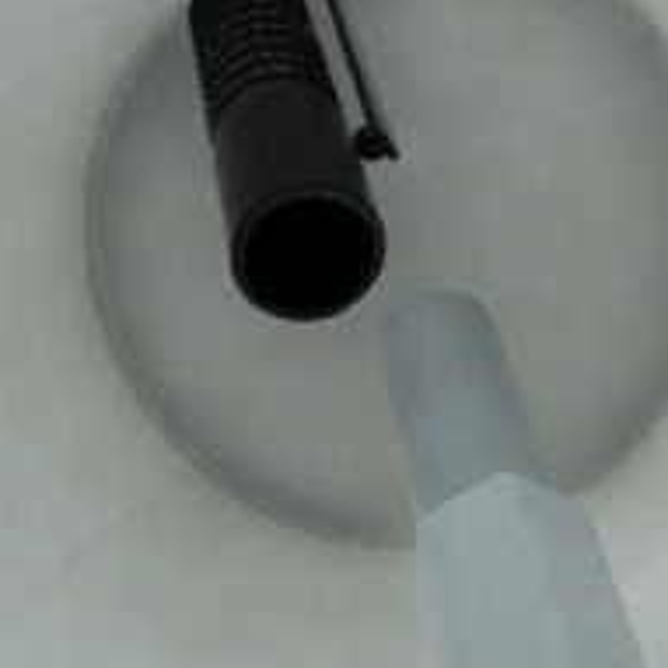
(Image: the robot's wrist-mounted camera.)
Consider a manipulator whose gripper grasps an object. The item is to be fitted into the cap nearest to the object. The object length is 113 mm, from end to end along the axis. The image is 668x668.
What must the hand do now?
Swing the object's back end 4° further from the camera, pivoting on its leading end. Move the object 7.2 mm to the left and 2.4 mm further from the camera. Then push it straight in.
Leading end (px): [437, 346]
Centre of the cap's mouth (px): [309, 255]
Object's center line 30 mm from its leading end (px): [512, 585]
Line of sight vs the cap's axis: 31°
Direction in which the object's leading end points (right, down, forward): [-0.17, -0.35, 0.92]
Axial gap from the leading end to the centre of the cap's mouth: 20.8 mm
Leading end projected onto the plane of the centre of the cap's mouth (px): [390, 204]
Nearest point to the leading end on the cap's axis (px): [347, 402]
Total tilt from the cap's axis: 4°
